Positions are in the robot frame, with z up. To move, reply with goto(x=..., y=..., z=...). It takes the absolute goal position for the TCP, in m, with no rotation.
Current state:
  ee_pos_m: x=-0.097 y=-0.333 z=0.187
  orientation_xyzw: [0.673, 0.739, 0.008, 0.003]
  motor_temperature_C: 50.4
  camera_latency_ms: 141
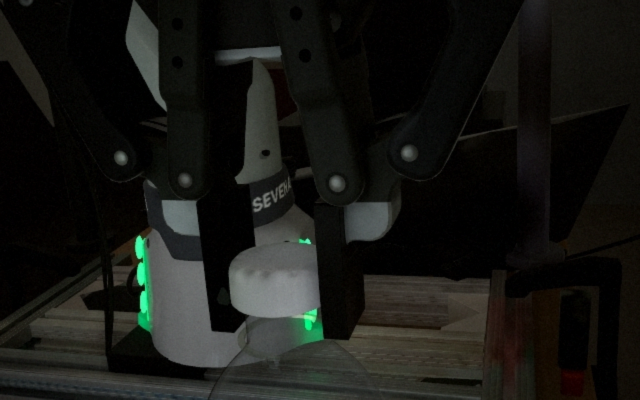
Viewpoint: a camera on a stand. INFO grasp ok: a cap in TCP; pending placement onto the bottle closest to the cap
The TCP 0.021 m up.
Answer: goto(x=-0.097, y=-0.333, z=0.208)
